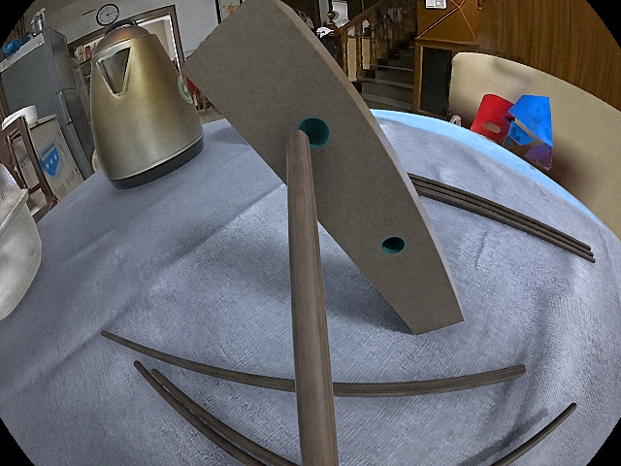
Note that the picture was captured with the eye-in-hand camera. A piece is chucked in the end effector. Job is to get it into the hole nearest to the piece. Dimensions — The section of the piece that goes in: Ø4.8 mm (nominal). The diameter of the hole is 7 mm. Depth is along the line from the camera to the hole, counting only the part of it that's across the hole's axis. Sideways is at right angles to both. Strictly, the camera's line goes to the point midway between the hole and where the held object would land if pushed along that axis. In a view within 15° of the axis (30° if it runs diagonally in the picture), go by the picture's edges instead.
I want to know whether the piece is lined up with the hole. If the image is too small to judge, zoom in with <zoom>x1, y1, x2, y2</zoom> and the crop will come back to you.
<zoom>240, 80, 390, 230</zoom>
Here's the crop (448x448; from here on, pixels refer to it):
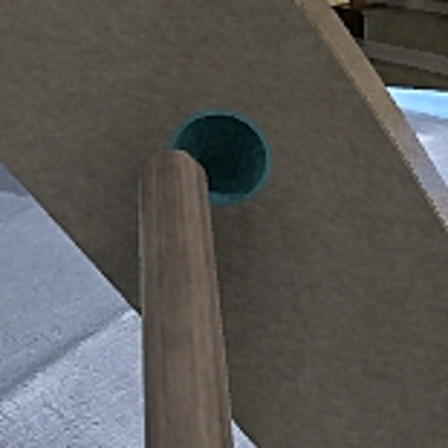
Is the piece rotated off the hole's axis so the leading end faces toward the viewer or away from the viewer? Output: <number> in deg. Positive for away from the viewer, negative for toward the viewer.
-17
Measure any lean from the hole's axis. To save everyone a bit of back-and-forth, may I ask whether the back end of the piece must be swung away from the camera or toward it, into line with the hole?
Toward
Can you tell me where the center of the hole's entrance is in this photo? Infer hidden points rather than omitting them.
(219, 158)
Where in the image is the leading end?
(172, 166)
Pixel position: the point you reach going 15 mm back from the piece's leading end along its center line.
(182, 336)
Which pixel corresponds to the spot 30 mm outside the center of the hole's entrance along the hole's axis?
(137, 404)
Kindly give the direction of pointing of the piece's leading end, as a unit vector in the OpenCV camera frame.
[-0.07, -0.90, 0.44]
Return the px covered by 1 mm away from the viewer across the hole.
12.3
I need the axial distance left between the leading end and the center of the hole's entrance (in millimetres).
3.7
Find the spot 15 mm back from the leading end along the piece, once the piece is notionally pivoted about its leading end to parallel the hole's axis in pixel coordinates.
(125, 261)
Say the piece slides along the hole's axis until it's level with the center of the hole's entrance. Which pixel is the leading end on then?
(180, 150)
